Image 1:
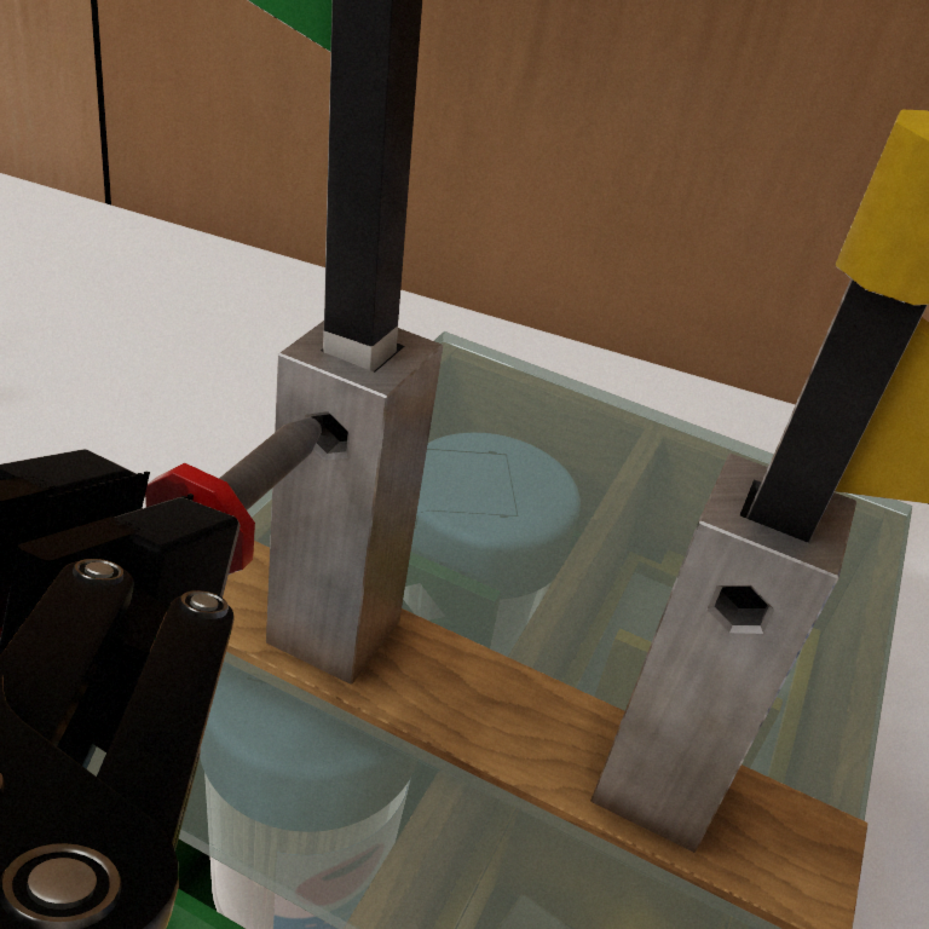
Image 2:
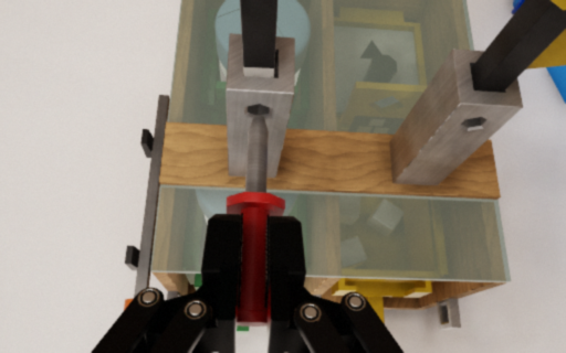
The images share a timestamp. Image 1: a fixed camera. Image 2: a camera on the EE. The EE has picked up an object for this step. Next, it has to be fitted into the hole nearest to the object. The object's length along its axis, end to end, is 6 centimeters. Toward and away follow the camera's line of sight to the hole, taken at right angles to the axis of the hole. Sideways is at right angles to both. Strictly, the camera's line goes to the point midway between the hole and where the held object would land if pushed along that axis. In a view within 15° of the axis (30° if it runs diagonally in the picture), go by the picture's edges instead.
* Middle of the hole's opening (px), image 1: (326, 436)
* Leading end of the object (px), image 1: (313, 426)
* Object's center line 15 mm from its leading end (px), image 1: (257, 473)
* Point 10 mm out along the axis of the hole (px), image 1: (292, 466)
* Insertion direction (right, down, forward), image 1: [0.42, -0.50, 0.76]
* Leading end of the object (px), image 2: (258, 117)
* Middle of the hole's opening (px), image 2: (258, 111)
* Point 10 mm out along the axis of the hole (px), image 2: (257, 140)
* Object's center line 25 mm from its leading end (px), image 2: (255, 195)
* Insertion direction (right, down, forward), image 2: [0.01, -0.93, 0.37]
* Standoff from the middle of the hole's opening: 5 mm
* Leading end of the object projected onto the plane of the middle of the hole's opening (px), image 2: (259, 104)
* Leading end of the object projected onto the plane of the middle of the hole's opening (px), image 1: (328, 412)
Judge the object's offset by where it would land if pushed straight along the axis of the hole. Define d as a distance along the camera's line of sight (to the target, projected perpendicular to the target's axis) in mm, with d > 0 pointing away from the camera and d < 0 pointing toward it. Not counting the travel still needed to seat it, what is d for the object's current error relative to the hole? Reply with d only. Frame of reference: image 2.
-5
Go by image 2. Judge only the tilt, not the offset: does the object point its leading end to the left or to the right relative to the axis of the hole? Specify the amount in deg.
0°
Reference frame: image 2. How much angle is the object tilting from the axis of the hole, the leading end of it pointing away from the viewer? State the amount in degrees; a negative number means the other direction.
1
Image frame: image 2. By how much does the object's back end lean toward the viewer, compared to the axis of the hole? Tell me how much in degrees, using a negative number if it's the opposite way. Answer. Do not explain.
1
